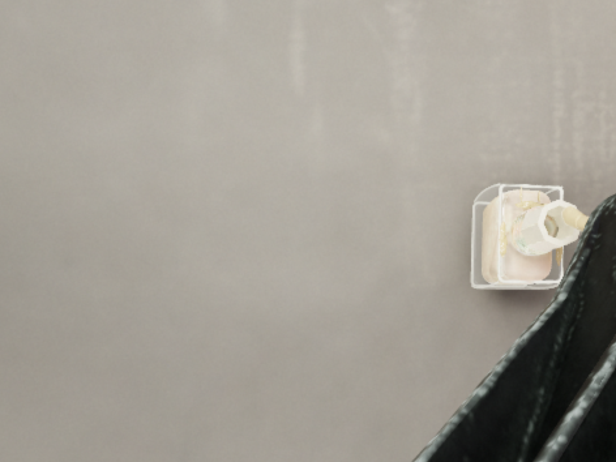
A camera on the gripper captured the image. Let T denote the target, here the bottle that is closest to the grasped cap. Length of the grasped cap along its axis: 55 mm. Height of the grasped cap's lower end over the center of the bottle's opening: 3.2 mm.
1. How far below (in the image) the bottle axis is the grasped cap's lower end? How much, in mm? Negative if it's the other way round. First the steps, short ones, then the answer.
Leading end at [564, 213], bottle at [560, 222]
Gap along the axis ≈ 3.2 mm
Pushed straight in, it lands at [560, 214]
Its miss has a component of 7.5 px toward the top of the picture
Scale that way ≈ 4.23 px/mm
Offset = 7.5 / 4.23 = 1.8 mm
So: -1.8

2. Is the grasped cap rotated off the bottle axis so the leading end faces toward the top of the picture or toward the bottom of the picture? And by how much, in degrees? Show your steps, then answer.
Leading end at [564, 213]
10 mm back along its center line: [582, 223]
If it were straight, that would be at [577, 207]
The difference has a component of 15.8 px toward the bottom of the picture
At about 4.49 px/mm, that's 15.8 / 4.49 = 3.5 mm
Its back end leans asin(3.5 / 10) = 20° that way, so its leading end points toward the top of the picture
So: Up, 20°

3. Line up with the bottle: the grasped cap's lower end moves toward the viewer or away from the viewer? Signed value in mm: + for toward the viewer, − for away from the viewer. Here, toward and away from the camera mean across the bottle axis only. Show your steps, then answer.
Leading end at [564, 213], bottle at [560, 222]
Gap along the axis ≈ 3.2 mm
Pushed straight in, it lands at [560, 214]
Its miss has a component of 3.4 px away from the viewer
Scale that way ≈ 4.0 px/mm
Offset = 3.4 / 4.0 = 0.8 mm
So: 0.8
